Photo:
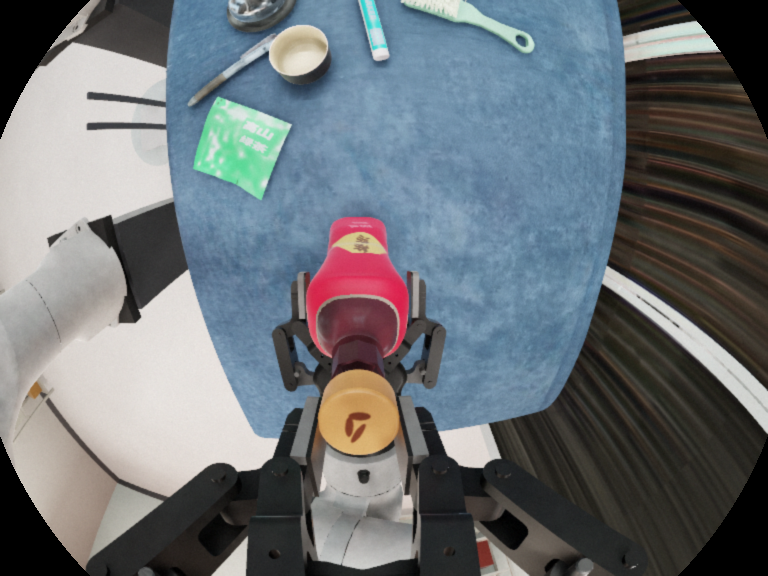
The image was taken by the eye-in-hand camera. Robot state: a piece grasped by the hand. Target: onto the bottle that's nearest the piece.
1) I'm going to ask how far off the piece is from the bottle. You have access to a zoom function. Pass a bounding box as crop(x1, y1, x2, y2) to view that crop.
crop(290, 310, 420, 440)
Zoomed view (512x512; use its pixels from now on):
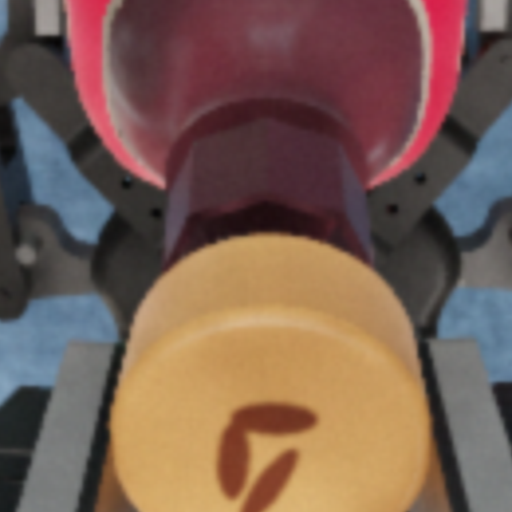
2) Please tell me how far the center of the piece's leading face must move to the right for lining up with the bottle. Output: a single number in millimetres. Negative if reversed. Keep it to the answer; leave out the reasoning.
-0.3
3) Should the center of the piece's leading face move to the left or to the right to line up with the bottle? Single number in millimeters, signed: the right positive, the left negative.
-0.3
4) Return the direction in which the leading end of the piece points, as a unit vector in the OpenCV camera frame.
[-0.07, -0.09, 0.99]
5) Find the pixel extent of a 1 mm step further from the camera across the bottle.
6.0
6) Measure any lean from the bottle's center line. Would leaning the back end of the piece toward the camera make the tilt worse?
Yes
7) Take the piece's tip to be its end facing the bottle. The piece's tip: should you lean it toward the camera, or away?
toward
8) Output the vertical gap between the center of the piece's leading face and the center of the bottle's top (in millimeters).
16.9
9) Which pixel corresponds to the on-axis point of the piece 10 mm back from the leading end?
[271, 411]
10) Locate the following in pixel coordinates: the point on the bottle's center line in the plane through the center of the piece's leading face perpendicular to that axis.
[270, 378]
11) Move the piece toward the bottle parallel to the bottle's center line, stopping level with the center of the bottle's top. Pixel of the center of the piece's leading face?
[270, 255]
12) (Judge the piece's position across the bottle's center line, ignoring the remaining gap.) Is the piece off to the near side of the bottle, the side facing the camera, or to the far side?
near
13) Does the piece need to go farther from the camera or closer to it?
Farther from the camera, by 2.5 mm.
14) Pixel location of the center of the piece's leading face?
[272, 363]
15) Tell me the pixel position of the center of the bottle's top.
[268, 270]
